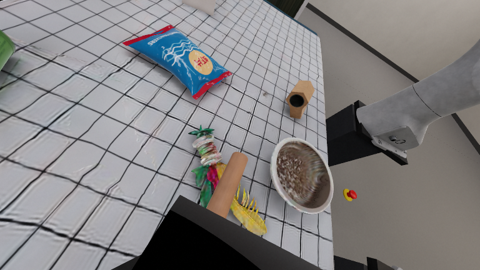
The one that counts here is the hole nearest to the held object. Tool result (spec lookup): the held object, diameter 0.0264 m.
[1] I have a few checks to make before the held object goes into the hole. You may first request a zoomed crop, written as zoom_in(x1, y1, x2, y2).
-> zoom_in(110, 30, 320, 240)
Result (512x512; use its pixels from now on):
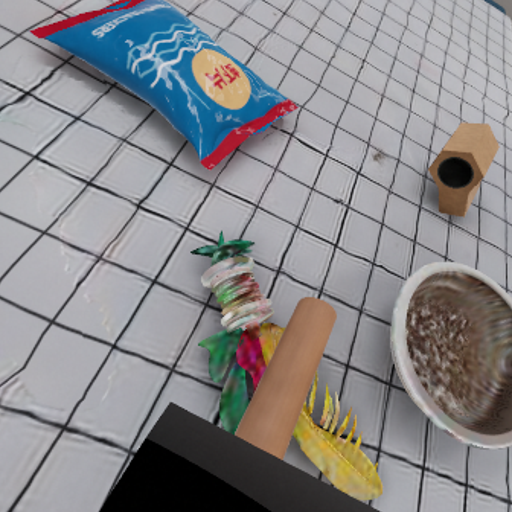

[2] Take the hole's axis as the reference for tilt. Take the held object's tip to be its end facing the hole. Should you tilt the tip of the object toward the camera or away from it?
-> toward

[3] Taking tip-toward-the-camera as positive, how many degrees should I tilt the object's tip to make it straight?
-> 4.0 degrees

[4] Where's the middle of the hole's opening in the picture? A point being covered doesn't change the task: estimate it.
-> (455, 173)

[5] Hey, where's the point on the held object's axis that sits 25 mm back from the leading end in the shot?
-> (302, 343)

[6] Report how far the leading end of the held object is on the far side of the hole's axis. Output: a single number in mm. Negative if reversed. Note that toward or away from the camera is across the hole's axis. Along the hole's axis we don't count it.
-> -8.9

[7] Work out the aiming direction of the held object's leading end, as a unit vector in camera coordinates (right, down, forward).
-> [0.34, -0.69, 0.63]

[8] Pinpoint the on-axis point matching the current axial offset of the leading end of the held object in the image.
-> (353, 342)

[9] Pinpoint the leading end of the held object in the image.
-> (317, 309)

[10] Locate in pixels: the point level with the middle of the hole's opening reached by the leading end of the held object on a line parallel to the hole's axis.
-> (432, 150)

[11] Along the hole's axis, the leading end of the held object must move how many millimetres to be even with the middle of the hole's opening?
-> Unclear from this far: probably 194 to 233 mm. A closer look would settle it.

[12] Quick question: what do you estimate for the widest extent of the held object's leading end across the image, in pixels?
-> 42

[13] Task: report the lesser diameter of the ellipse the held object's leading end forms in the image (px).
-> 22
